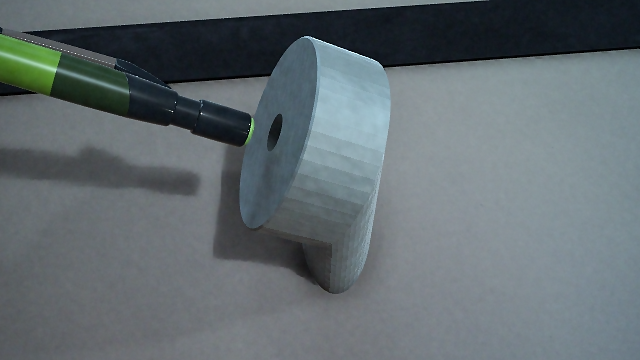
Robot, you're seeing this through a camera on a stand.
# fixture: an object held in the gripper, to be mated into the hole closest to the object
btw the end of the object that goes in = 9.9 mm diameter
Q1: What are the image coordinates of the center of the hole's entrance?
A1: (274, 132)

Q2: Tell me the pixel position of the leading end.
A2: (250, 132)

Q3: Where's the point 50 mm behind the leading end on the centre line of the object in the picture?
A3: (64, 77)

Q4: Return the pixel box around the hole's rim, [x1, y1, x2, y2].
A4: [267, 113, 282, 151]

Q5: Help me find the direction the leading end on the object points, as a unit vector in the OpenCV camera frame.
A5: [0.90, 0.25, 0.36]

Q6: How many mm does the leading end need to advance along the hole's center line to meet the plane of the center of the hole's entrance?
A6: 6.9 mm

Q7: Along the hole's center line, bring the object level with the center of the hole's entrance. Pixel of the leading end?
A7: (274, 139)

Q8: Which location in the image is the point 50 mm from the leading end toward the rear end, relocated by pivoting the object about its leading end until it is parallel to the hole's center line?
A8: (64, 77)

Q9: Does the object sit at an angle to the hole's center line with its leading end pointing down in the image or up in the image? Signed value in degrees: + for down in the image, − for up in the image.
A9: 0

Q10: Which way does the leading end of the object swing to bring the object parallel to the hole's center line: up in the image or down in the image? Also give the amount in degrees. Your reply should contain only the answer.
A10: 0°
